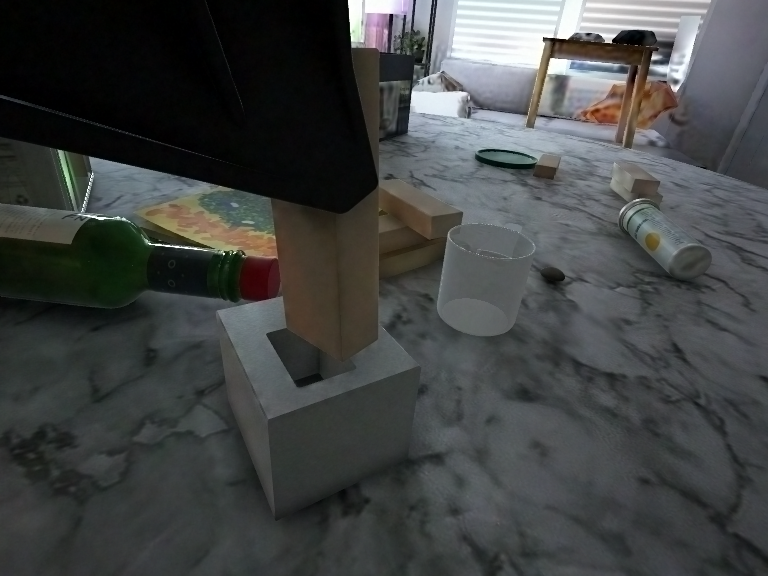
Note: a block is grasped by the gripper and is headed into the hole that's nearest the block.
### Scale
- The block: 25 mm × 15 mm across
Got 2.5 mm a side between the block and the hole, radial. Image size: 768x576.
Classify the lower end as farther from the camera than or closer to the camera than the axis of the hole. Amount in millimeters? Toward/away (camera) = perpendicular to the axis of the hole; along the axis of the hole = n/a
closer, 8.6 mm

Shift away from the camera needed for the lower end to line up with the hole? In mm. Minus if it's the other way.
+8.6
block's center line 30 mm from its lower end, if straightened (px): (333, 242)

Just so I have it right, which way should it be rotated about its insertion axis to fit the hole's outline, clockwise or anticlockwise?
Clockwise

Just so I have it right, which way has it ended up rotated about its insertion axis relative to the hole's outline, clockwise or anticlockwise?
Anticlockwise
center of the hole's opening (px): (309, 350)
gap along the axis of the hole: 12.6 mm
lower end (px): (331, 334)
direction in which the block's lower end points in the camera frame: [-0.01, 0.87, 0.49]

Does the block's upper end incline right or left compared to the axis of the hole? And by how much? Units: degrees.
left, 4°

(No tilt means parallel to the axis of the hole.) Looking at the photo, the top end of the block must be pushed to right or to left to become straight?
right

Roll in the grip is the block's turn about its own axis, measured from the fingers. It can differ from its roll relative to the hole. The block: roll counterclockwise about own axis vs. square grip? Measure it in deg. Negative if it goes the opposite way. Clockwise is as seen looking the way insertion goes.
+6
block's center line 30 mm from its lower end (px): (326, 241)

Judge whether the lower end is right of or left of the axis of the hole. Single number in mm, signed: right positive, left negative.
+6.9
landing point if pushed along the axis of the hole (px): (331, 367)
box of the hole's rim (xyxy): [265, 319, 357, 388]
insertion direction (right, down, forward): [-0.08, 0.86, 0.50]
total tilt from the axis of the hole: 4°
